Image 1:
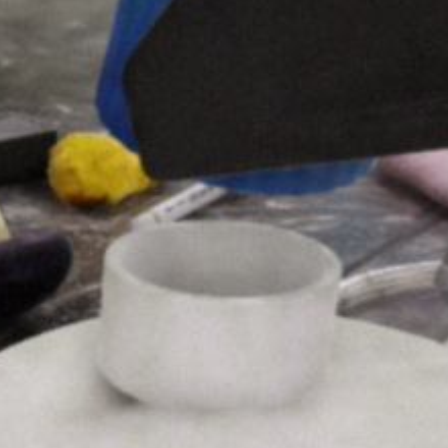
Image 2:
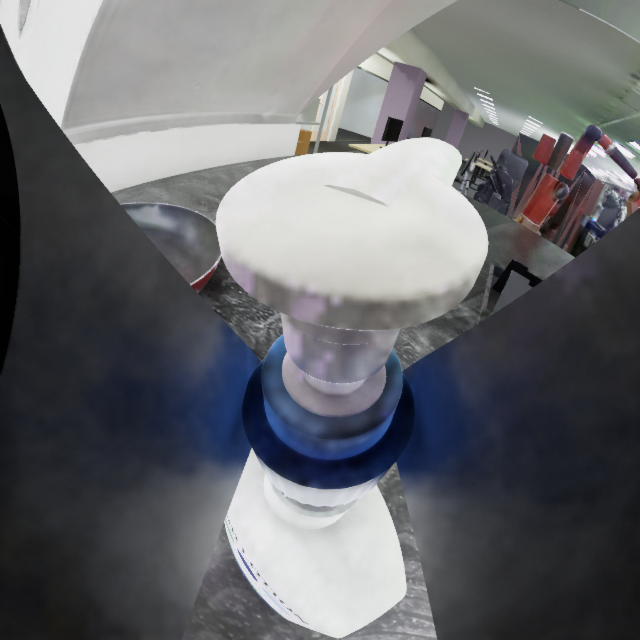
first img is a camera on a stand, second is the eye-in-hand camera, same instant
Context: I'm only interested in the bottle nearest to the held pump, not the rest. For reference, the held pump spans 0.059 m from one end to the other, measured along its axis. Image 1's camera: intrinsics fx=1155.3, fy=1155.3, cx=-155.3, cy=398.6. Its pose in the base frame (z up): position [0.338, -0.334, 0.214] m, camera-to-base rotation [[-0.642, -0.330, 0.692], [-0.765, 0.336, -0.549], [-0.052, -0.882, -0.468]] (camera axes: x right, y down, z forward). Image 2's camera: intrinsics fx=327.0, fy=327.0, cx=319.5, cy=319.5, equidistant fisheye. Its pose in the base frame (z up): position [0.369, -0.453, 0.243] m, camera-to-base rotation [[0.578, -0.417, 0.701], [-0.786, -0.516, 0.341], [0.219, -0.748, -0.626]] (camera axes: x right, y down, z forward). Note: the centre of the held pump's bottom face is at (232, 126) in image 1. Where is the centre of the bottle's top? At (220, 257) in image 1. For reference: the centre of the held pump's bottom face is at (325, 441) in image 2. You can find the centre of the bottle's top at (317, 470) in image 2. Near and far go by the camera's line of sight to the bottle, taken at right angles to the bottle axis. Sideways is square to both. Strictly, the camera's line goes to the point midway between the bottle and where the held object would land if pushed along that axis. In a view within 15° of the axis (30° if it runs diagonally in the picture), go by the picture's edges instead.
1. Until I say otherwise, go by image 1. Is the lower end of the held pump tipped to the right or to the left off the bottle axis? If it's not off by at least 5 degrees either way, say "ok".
left
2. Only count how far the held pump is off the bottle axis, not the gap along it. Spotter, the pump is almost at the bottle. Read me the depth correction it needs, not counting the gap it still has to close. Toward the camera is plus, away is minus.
-1.8 mm
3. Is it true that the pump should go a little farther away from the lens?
Yes
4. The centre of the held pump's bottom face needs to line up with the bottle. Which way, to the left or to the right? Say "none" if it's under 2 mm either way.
none
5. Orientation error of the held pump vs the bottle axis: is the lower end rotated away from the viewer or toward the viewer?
away
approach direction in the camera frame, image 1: [0.05, 0.88, 0.47]
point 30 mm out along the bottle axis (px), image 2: (351, 409)
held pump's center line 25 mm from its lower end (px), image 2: (332, 389)
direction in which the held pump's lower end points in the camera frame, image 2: [-0.03, 0.65, 0.76]
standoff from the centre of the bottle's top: 15.7 mm
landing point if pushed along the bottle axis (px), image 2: (311, 469)
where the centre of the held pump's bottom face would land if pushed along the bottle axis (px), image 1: (218, 262)
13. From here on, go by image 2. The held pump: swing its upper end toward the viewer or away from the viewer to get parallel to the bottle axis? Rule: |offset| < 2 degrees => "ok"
away
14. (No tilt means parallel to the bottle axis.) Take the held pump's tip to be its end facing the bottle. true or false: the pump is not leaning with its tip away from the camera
false
